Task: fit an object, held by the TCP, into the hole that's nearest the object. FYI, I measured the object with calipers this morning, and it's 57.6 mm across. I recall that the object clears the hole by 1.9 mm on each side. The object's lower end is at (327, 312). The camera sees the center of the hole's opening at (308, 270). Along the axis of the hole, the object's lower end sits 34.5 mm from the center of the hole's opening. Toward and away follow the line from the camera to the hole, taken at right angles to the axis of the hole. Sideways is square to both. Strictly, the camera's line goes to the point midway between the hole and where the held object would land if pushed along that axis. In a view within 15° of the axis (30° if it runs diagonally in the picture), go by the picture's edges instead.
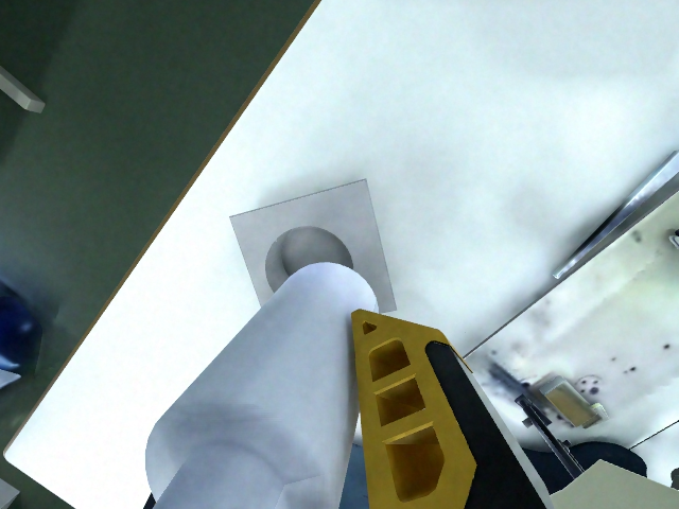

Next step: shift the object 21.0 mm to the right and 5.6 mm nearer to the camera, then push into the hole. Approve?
Not yet. That move goes the wrong way. Swing the object's rear end 5° to the right, pivoting on its leading end. Move the object 21.0 mm to the left and 5.6 mm nearer to the camera. Then guide it straight in.
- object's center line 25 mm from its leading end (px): (316, 332)
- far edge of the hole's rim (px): (292, 308)
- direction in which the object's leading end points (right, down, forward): [0.16, -0.17, 0.97]
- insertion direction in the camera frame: [0.08, -0.23, 0.97]
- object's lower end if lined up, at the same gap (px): (296, 288)
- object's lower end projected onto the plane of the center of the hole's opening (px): (333, 290)
